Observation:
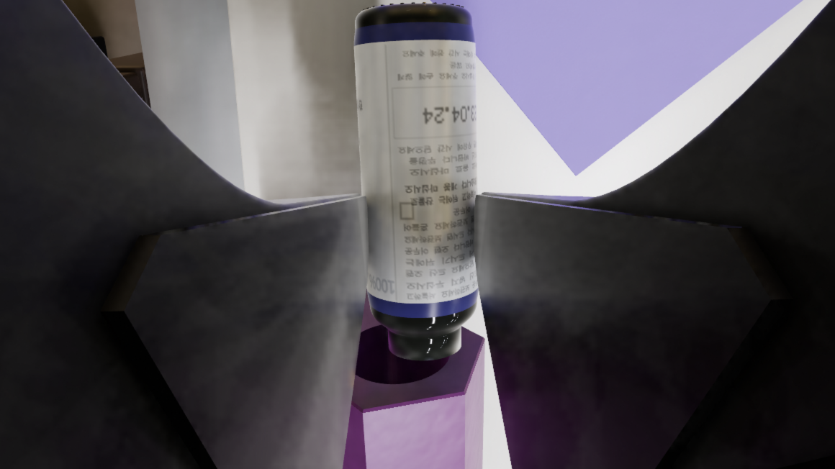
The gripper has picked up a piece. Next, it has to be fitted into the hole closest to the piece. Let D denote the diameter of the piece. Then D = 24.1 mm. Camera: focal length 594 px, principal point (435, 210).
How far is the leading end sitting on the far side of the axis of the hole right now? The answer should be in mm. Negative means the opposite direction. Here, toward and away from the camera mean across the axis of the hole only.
-13
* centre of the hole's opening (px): (397, 350)
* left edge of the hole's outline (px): (343, 353)
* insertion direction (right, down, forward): [0.01, 0.94, 0.35]
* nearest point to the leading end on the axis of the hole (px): (395, 316)
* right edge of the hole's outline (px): (450, 348)

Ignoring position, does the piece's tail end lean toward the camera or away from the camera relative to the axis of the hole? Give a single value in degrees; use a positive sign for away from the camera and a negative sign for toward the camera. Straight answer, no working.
10

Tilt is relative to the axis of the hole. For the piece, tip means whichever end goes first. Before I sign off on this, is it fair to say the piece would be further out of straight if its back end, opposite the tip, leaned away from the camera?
Yes
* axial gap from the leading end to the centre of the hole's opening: 10 mm
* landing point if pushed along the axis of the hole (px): (425, 381)
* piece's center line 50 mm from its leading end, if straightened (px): (420, 119)
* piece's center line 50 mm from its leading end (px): (417, 114)
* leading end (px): (425, 344)
